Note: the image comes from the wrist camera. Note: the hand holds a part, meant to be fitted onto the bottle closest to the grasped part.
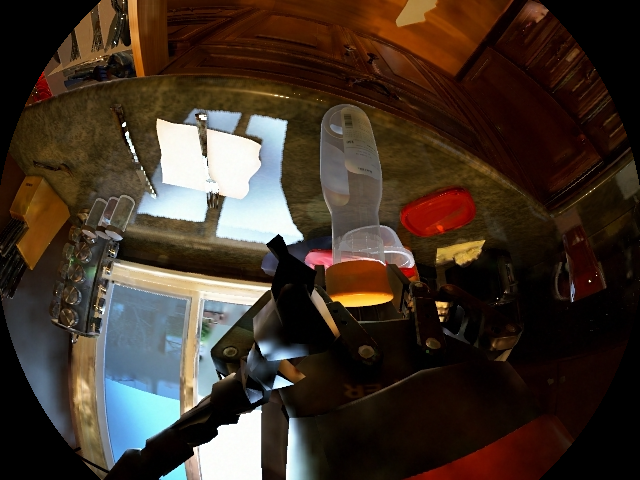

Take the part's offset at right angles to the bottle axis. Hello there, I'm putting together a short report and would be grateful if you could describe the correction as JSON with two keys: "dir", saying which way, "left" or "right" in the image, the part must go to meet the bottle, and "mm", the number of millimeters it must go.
{"dir": "right", "mm": 2.6}
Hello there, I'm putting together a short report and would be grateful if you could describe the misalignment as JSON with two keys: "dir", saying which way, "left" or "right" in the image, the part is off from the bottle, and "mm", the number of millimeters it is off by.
{"dir": "left", "mm": 2.6}
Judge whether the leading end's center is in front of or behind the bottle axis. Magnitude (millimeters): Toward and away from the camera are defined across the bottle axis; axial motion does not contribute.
Can't tell exactly from this view: somewhere between 11.0 mm in front and 1.0 mm in front. I'd look again from closer, or from another side.
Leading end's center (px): (355, 270)
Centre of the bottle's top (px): (359, 267)
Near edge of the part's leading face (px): (354, 260)
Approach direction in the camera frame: [0.01, -0.90, 0.43]
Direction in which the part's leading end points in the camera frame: [0.00, -0.90, 0.43]
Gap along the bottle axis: 2.9 mm
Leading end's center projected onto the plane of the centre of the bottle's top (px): (355, 266)
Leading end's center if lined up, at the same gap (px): (359, 271)
